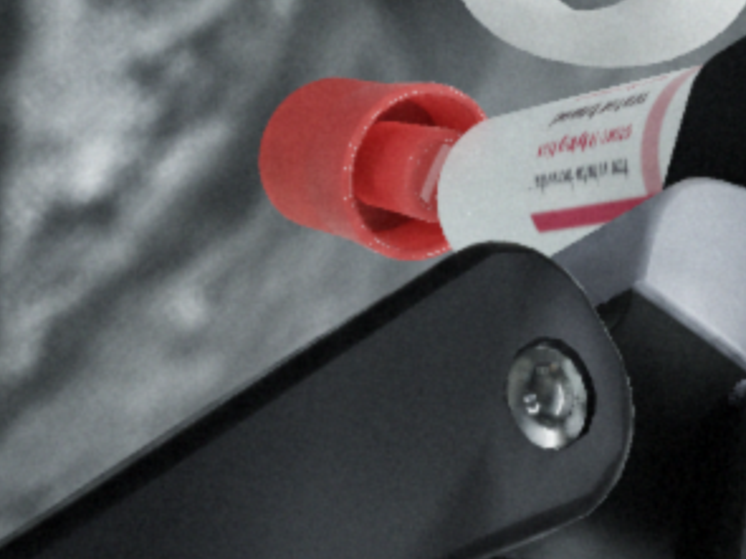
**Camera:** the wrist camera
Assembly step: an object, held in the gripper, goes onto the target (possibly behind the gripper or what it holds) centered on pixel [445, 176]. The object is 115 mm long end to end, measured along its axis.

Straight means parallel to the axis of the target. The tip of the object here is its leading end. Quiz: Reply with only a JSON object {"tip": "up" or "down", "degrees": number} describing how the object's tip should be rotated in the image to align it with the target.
{"tip": "up", "degrees": 10}

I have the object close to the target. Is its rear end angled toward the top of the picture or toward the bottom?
Top

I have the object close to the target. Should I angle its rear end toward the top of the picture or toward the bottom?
Bottom

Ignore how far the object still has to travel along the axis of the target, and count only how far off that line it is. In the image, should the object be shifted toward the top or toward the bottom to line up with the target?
Toward the top

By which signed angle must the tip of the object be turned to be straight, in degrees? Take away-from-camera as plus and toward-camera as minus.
-5°

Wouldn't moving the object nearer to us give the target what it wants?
Yes

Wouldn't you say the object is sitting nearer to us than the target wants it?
No
